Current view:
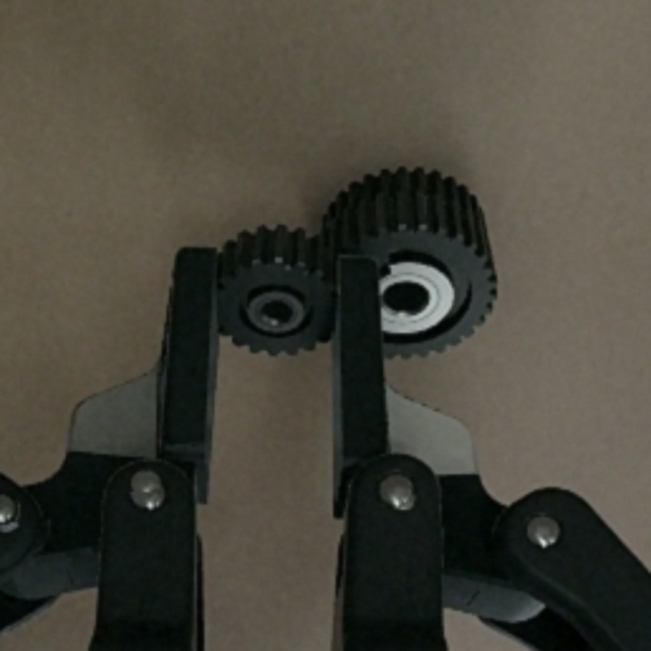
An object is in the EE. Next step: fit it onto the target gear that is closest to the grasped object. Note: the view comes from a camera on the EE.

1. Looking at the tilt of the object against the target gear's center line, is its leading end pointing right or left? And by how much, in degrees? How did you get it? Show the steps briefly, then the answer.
Leading end at (278, 273)
10 mm back along its center line: (275, 313)
If it were straight, that would be at (274, 314)
The difference has a component of 1.6 px right
At about 6.23 px/mm, that's 1.6 / 6.23 = 0.3 mm
Its back end leans asin(0.3 / 10) = 2° that way, so its leading end points left
Answer: left, 2 degrees

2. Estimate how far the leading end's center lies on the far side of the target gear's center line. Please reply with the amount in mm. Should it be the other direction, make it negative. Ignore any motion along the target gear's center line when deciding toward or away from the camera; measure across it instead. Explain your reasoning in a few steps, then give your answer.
Leading end at (278, 273), target gear at (405, 299)
Gap along the axis ≈ 0.4 mm
Pushed straight on, it lands at (279, 272)
Its miss has a component of 25.6 px closer to the camera
Scale that way ≈ 4.24 px/mm
Offset = 25.6 / 4.24 = 6.0 mm
Answer: -6.0
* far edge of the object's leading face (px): (280, 320)
